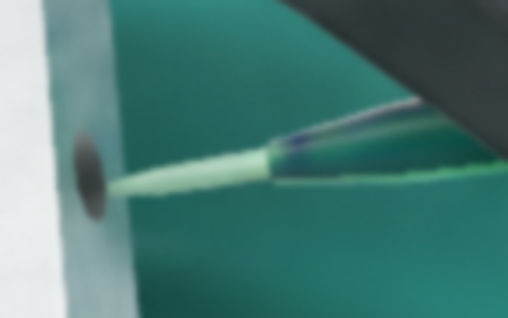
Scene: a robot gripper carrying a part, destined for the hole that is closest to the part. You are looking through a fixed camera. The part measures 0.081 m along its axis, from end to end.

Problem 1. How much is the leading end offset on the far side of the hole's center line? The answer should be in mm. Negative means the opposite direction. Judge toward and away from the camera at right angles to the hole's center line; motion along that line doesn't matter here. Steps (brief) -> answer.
Leading end at [110, 188], hole at [89, 175]
Gap along the axis ≈ 2.2 mm
Pushed straight in, it lands at [85, 193]
Its miss has a component of 7.8 px nearer to the camera
Scale that way ≈ 3.76 px/mm
Offset = 7.8 / 3.76 = 2.1 mm
Answer: -2.1
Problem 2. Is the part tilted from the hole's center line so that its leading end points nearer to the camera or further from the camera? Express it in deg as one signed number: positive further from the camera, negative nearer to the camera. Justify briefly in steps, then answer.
If it were straight, the part would be seen about 73° from end-on
It's seen about 75° from end-on
Its back end leans 75 - 73 = 2° further from the camera, so its leading end points nearer to the camera
Answer: -2
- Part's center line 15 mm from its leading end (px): [296, 159]
